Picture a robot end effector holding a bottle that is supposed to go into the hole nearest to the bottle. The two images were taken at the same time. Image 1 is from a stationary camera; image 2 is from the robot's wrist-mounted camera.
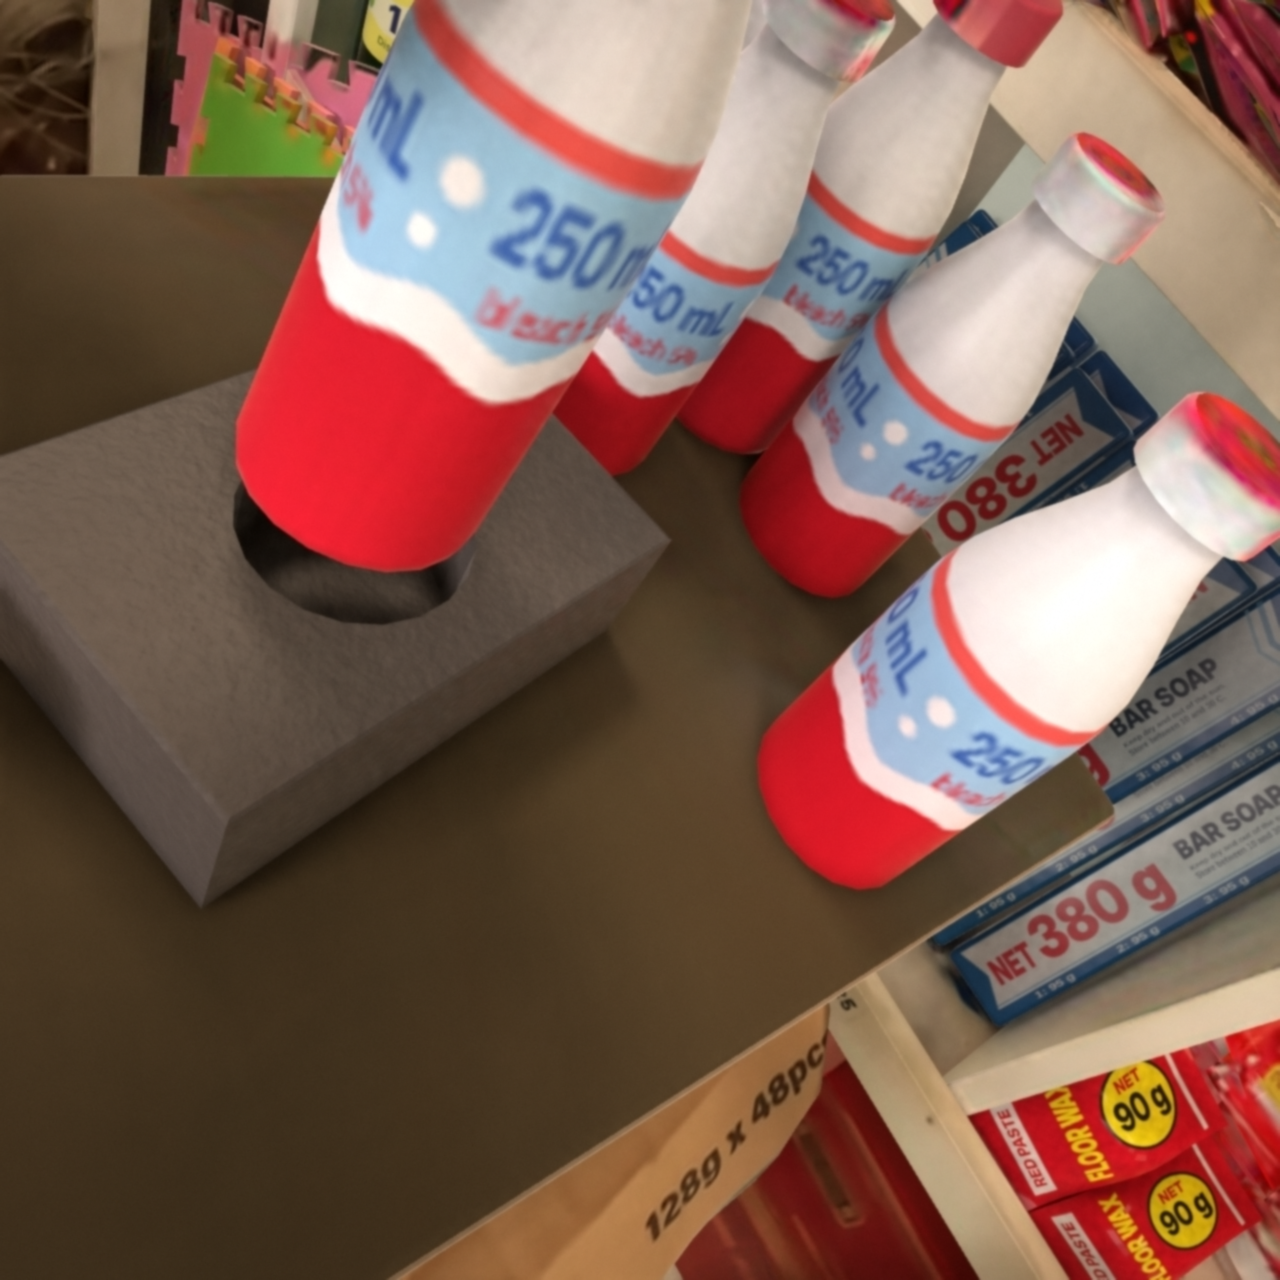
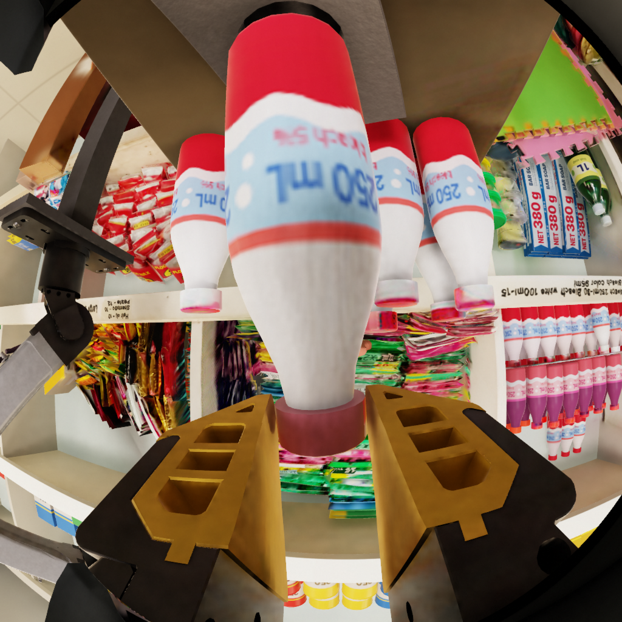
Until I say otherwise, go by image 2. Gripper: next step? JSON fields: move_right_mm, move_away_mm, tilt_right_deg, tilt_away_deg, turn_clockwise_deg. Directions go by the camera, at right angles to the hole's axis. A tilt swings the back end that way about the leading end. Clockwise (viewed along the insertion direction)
{"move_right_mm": 0.9, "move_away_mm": 3.7, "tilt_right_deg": -6, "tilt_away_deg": -10, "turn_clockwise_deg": 0}
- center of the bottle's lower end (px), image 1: (355, 486)
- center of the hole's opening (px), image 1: (360, 523)
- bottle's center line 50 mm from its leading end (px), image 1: (470, 265)
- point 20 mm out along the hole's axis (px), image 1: (383, 456)
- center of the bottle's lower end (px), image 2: (288, 53)
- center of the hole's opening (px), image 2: (290, 47)
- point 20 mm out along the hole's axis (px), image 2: (289, 70)
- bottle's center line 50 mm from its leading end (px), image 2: (297, 154)
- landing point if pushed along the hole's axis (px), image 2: (289, 40)
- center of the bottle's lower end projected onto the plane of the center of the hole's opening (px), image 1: (341, 527)
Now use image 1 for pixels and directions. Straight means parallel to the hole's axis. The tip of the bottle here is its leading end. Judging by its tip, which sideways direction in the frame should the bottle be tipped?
Right
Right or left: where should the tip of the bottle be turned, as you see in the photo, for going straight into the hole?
right
